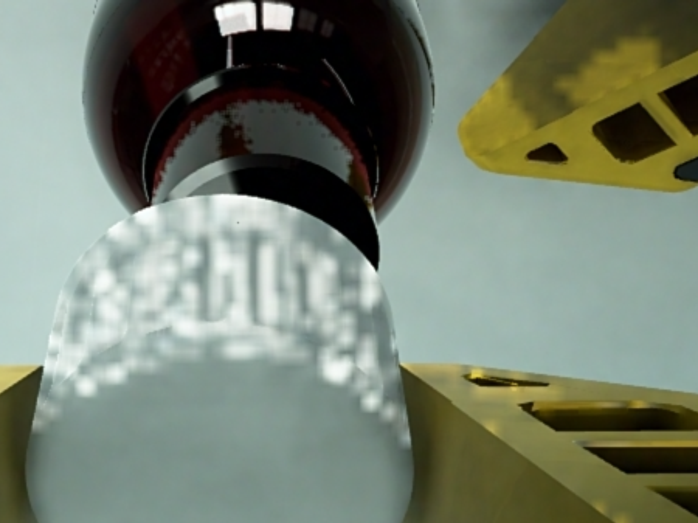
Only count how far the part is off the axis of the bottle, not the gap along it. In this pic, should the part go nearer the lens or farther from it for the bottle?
Farther
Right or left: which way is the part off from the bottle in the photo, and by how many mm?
Left, 4 mm
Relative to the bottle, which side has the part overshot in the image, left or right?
Left
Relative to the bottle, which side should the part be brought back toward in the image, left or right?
Right
